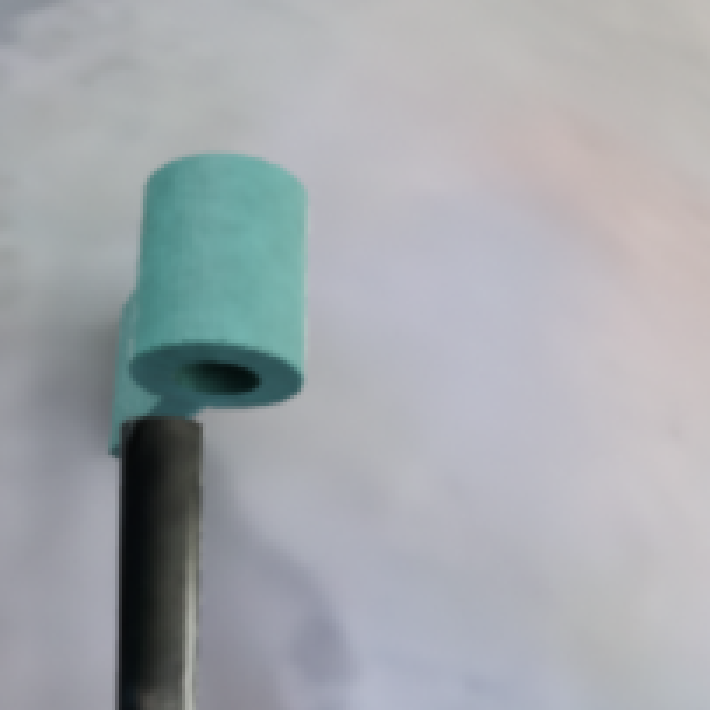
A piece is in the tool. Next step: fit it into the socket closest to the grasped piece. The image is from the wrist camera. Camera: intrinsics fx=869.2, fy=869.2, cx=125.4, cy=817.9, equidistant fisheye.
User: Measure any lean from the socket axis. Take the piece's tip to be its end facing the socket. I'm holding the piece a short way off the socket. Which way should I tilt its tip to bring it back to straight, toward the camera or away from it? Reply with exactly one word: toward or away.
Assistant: away

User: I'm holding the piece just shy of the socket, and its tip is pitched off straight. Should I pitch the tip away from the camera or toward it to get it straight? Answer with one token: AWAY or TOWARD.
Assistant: AWAY

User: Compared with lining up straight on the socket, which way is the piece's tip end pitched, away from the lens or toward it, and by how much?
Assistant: Toward the lens, 10°

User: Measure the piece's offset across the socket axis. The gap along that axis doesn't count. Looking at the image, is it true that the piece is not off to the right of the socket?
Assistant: Yes

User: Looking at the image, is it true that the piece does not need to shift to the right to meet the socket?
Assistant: No

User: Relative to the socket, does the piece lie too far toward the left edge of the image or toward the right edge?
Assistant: It lies too far toward the left edge.

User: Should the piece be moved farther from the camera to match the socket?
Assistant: Yes

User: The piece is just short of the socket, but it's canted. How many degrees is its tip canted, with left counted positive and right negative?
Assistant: +3°

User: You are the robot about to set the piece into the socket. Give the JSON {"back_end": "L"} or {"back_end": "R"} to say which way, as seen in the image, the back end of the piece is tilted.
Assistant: {"back_end": "R"}

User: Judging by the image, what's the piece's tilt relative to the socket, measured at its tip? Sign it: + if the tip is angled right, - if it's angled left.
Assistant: -3°
